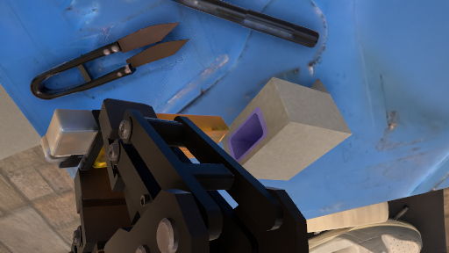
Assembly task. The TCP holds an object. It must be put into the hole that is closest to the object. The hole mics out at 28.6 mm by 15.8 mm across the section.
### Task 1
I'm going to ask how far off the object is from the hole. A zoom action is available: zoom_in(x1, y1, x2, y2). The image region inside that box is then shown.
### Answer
zoom_in(50, 3, 300, 253)
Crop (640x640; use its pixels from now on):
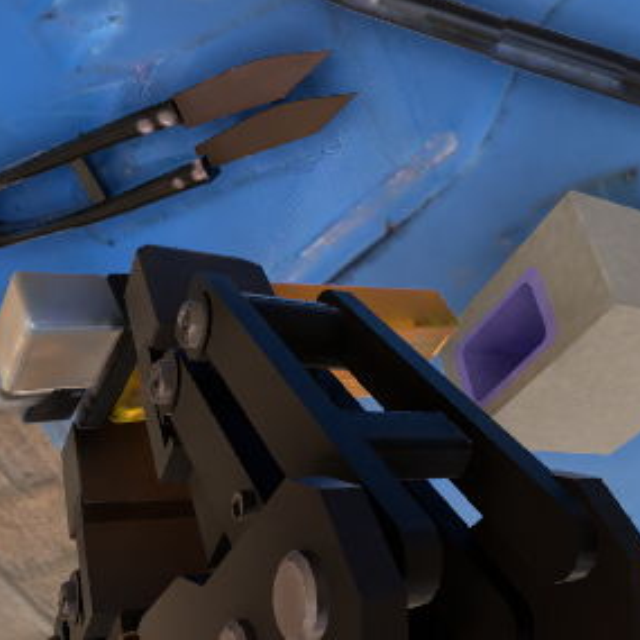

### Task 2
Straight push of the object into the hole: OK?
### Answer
Not yet. Swing the object's back end 6.7° up in the image and 16.9° away from the camera, pivoting on its leading end. Twist it 8.6° clockwise, as seen from its back end. Shift the object 2 mm up in the image and 2 mm toward the camera. Then guide it straight in.

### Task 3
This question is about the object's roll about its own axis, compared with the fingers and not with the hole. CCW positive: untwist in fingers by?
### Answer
+7.3°

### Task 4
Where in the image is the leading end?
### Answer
[422, 342]

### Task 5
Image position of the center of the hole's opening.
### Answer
[501, 343]

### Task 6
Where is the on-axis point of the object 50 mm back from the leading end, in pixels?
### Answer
[212, 349]

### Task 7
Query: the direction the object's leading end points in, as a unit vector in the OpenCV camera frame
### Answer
[0.66, 0.00, 0.75]

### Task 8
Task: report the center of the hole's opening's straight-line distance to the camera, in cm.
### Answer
16.9 cm

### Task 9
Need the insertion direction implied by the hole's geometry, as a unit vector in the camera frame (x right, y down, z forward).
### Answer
[0.84, 0.14, 0.53]

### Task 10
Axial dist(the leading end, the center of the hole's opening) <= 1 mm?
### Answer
No

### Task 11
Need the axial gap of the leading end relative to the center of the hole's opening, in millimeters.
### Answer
19 mm

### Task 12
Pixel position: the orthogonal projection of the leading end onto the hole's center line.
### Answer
[428, 332]

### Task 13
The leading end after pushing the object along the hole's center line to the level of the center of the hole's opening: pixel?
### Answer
[494, 352]
